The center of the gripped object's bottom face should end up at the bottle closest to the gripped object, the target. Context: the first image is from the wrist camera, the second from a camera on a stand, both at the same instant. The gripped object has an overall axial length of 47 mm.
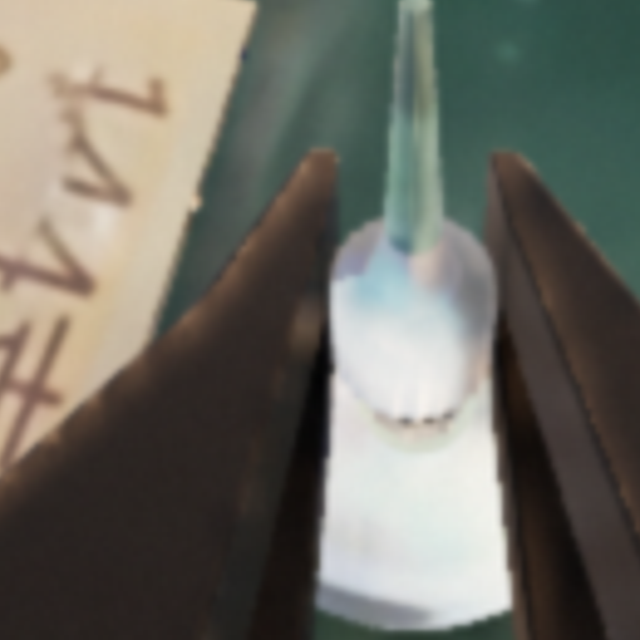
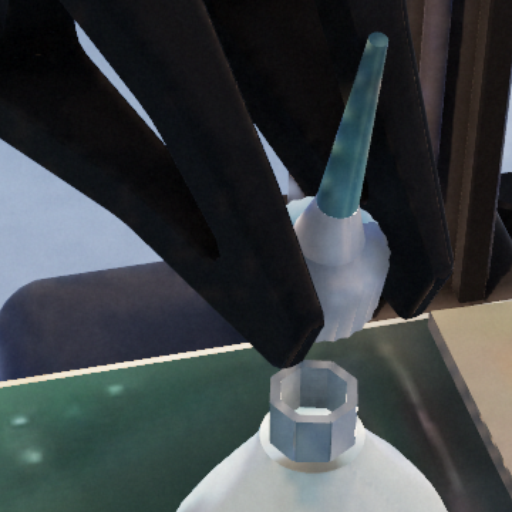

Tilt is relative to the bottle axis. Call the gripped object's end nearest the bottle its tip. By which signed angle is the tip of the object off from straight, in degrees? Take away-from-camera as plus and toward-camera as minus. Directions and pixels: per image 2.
+12°

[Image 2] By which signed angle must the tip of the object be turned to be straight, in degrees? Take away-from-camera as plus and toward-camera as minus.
-12°

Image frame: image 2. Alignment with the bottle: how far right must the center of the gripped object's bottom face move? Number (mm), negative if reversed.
0.3

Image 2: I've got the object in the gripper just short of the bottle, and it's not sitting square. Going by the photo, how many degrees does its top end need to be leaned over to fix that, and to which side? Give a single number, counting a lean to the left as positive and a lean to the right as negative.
7°

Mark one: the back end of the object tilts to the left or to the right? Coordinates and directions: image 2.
right

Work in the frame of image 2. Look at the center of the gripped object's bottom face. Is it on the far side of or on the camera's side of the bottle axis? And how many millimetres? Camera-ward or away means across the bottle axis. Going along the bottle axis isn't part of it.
far side, 1.7 mm
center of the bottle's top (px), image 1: (417, 366)
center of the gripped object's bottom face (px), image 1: (412, 339)
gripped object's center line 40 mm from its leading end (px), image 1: (413, 63)
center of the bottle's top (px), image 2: (313, 390)
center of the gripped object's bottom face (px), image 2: (315, 291)
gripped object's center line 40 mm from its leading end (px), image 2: (368, 81)
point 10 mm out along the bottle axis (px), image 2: (316, 336)
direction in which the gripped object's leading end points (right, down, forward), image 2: [-0.14, 0.58, 0.80]
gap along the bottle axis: 16.3 mm
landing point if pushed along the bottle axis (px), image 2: (311, 381)
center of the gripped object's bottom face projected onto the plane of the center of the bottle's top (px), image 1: (411, 382)
